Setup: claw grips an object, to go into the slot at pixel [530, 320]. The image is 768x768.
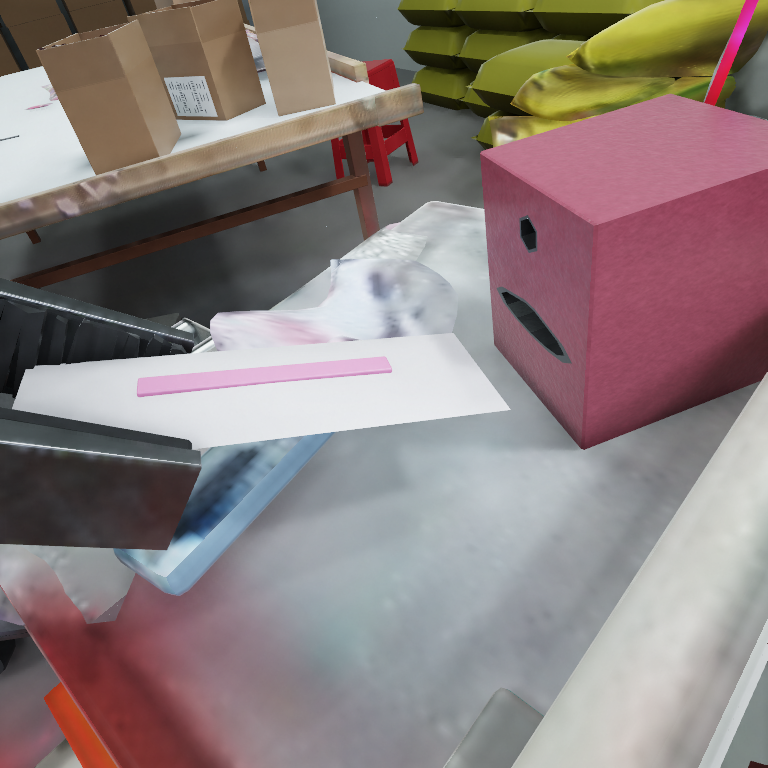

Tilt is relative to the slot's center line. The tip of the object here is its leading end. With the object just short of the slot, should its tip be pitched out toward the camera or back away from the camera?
Out toward the camera
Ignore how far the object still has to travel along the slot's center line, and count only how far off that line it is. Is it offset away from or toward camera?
Toward
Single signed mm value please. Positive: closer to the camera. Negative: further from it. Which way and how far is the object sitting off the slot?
11.0
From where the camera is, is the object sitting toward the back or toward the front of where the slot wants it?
front
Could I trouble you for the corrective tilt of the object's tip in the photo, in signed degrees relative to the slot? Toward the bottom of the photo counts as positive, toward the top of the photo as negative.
-12.9°
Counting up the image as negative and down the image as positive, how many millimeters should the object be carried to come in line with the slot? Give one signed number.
-6.5 mm
